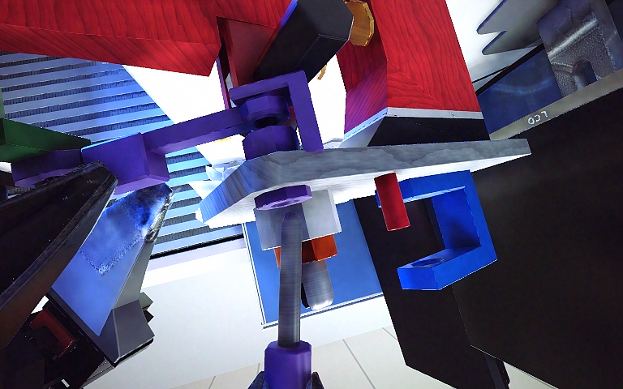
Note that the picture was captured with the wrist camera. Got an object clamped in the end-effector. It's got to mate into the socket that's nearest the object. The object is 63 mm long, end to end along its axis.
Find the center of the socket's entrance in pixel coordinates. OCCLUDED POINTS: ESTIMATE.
[285, 203]

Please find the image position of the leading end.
[291, 212]

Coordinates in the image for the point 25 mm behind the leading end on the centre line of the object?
[290, 289]

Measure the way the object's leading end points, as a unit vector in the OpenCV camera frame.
[0.01, -0.98, 0.20]

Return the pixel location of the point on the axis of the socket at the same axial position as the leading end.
[287, 213]

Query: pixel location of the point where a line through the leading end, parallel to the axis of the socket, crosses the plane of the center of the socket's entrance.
[289, 202]

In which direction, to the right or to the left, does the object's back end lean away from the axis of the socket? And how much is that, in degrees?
14.2° left

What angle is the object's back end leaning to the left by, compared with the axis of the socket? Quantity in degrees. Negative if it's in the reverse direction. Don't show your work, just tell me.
+14.2
